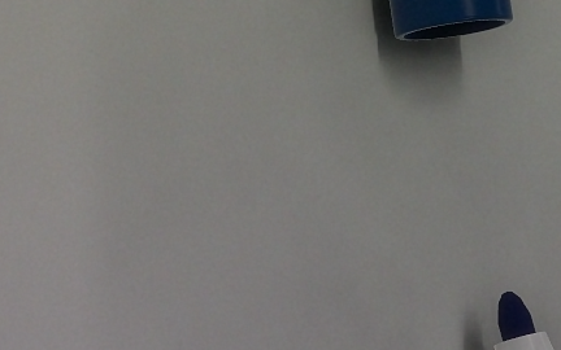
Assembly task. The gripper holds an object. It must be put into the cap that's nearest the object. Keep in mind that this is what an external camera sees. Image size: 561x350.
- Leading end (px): (506, 291)
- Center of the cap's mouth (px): (454, 30)
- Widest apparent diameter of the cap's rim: 102 px
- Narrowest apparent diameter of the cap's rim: 12 px
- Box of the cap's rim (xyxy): [403, 20, 504, 39]
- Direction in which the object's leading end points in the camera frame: [-0.24, -0.88, 0.41]
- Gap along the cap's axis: 35 mm
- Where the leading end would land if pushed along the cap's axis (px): (466, 29)
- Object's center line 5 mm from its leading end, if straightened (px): (512, 331)
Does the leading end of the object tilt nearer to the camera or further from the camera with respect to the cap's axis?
Further
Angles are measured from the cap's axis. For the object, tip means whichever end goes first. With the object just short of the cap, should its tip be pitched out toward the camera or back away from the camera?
Out toward the camera
